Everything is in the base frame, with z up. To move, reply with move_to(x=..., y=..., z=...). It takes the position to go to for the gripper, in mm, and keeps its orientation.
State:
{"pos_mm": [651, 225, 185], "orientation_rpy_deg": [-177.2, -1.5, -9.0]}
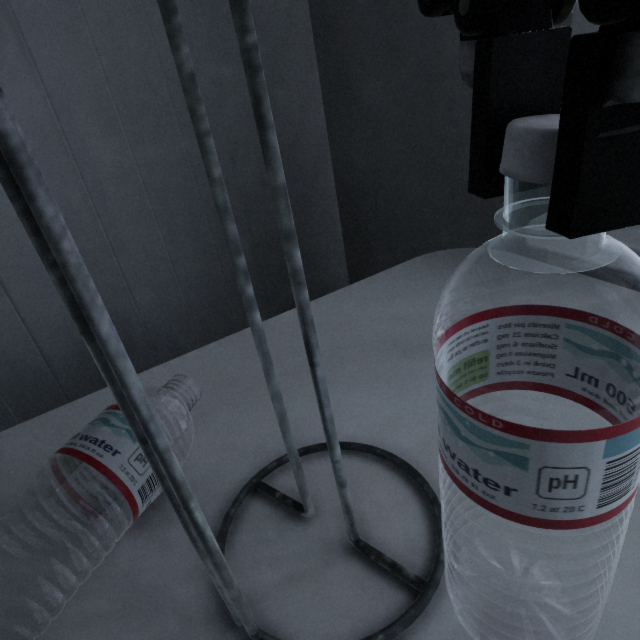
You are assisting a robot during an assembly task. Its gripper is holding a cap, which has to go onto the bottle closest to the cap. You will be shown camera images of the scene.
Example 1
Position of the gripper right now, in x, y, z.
[651, 225, 185]

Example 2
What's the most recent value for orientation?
[-177.2, -1.5, -9.0]

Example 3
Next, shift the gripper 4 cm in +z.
move_to(x=651, y=225, z=225)

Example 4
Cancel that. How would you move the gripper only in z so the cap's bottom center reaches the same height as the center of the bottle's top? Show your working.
Now at [651, 225, 185]
Move by [0, 0, -10]
x: 651 + 0 = 651
y: 225 + 0 = 225
z: 185 - 10 = 175
Final answer: move_to(x=651, y=225, z=175)
